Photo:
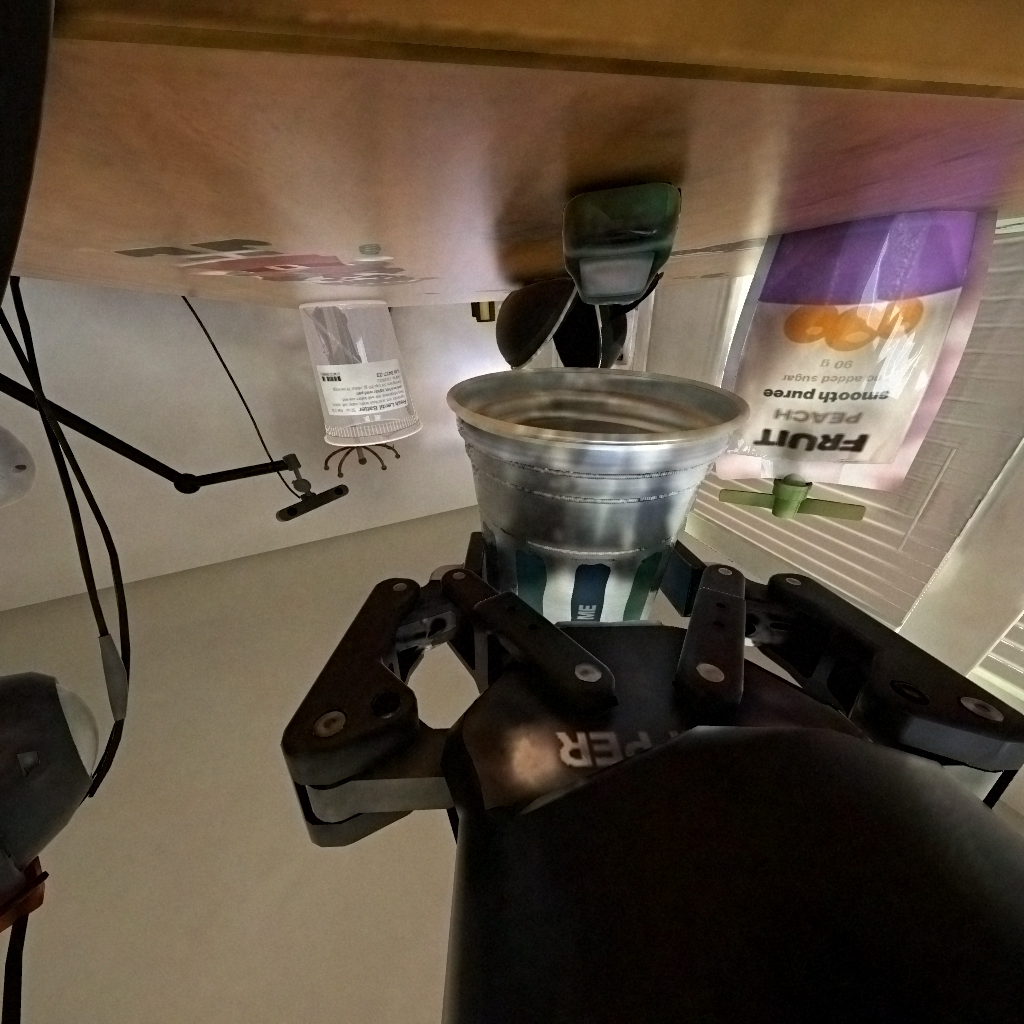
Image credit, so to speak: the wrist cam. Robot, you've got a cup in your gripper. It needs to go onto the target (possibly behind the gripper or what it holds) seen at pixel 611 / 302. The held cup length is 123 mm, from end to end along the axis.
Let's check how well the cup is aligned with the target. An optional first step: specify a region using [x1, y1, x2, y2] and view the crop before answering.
[440, 240, 900, 700]
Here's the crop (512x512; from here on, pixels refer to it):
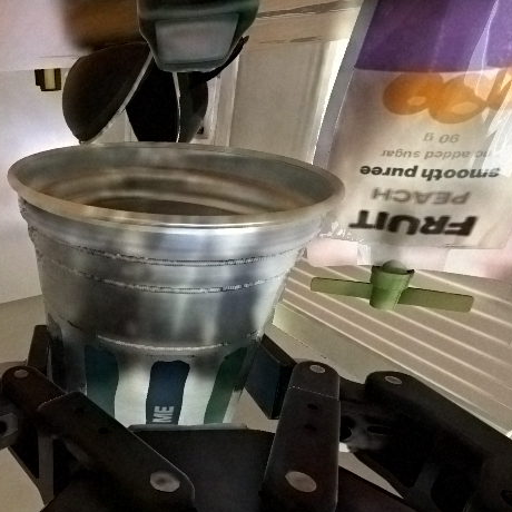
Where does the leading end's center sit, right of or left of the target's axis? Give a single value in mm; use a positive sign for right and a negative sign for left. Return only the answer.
-5.5
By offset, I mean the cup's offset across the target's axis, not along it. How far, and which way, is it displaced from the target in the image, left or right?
5.5 mm left
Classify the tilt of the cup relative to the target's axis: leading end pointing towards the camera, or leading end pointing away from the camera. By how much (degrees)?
1° towards
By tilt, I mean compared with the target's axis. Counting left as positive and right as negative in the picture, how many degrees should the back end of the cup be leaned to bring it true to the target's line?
-4°
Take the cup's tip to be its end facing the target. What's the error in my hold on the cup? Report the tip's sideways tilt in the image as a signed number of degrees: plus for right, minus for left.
4°
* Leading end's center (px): (165, 166)
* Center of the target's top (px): (190, 69)
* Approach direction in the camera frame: [-0.06, -0.87, -0.48]
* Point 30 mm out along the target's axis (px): (183, 182)
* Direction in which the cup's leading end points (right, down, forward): [0.00, -0.86, -0.51]
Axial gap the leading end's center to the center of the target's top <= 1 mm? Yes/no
No
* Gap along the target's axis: 25.1 mm
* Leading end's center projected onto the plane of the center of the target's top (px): (170, 71)
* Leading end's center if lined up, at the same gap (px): (184, 165)
